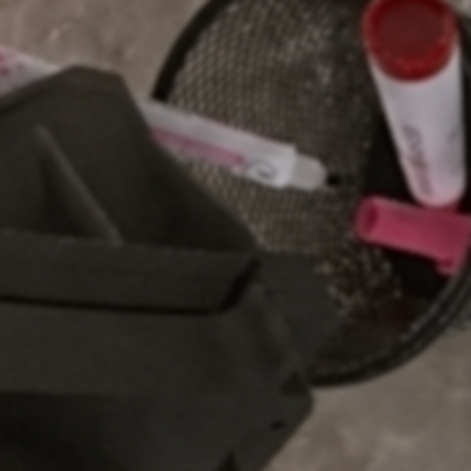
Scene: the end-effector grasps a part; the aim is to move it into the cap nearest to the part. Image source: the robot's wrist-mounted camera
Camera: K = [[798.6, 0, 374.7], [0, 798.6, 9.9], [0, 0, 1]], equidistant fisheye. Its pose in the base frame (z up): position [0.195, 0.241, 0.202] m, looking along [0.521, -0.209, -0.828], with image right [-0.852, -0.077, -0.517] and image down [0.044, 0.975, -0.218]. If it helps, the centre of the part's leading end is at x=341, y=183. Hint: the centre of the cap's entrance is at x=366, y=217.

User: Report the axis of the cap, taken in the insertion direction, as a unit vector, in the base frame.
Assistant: [-0.47, 0.17, -0.87]

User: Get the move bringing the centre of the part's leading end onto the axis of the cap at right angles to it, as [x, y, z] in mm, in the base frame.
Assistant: [0.9, 6.4, 0.8]

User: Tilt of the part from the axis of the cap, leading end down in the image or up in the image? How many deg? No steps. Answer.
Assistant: Down, 1 deg

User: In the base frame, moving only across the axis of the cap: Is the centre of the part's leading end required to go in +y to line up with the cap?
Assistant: Yes

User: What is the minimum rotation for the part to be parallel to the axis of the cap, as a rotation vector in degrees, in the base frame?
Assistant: [-1, -1, 0]

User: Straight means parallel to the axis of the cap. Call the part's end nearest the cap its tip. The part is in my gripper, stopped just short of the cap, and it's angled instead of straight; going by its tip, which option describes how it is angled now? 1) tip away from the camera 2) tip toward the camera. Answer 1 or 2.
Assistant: 2
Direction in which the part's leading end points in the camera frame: [0.84, 0.35, 0.41]
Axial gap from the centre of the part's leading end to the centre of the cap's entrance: 9.4 mm
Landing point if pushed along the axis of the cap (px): x=373, y=192
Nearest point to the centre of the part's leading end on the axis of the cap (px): x=334, y=209
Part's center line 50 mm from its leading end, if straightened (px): x=148, y=128
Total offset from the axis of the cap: 6.5 mm
